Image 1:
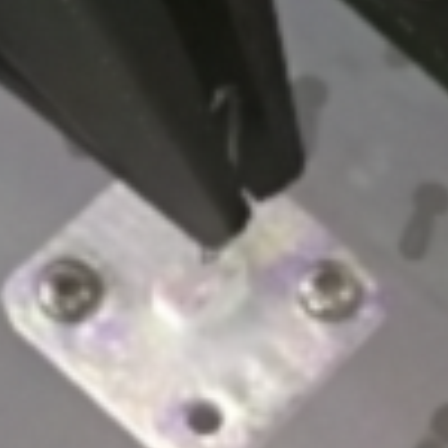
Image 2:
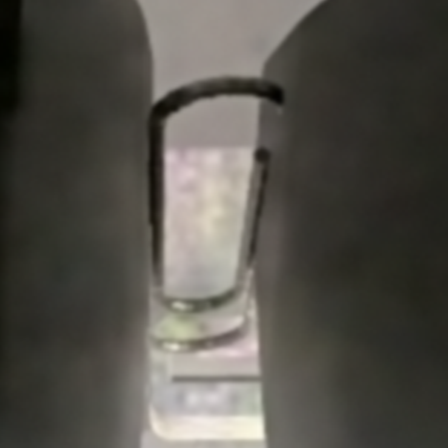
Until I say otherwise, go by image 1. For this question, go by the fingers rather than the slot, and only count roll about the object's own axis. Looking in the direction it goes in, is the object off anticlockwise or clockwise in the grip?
anticlockwise
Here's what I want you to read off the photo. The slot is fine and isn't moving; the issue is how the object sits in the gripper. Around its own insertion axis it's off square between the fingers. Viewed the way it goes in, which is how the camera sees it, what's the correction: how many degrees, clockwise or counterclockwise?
6 degrees clockwise
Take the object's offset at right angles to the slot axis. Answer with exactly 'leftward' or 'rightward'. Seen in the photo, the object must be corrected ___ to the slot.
leftward
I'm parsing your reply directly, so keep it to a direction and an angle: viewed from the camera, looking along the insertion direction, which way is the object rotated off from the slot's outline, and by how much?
counterclockwise 6°
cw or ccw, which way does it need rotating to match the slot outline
cw
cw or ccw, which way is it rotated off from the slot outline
ccw
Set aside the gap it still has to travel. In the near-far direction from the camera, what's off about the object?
It's too far from the camera.
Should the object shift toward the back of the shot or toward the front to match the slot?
Toward the front
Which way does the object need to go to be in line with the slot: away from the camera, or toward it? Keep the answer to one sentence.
It needs to go toward the camera.
